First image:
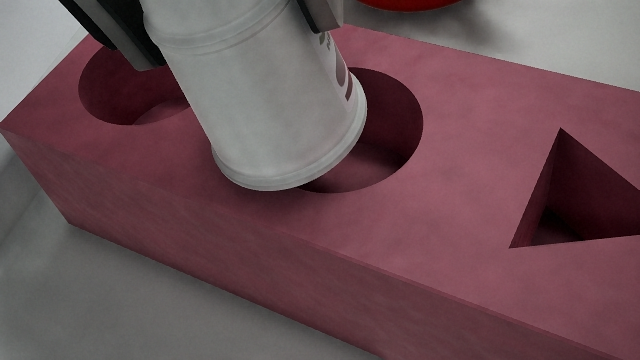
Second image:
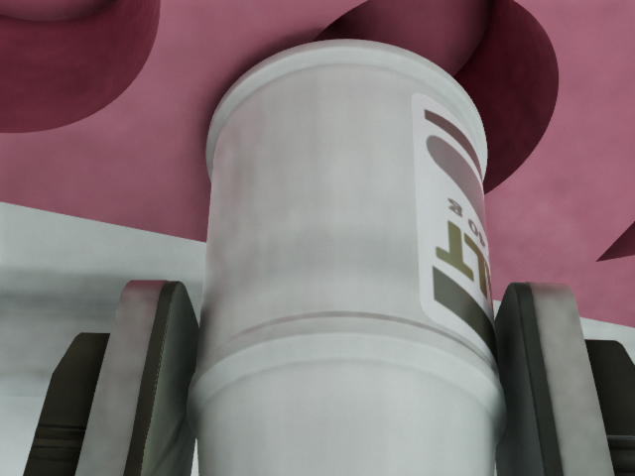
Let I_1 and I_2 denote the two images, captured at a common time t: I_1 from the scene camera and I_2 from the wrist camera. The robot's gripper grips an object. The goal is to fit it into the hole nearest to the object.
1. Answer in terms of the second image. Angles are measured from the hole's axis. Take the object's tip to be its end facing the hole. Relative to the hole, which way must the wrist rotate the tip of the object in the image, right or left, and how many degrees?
Left, 9.9 degrees
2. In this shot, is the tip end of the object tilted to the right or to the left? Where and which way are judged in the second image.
It's tilted to the right.
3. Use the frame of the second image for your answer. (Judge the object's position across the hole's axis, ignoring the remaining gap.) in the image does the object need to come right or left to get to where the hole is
right
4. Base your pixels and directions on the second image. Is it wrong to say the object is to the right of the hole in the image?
Yes
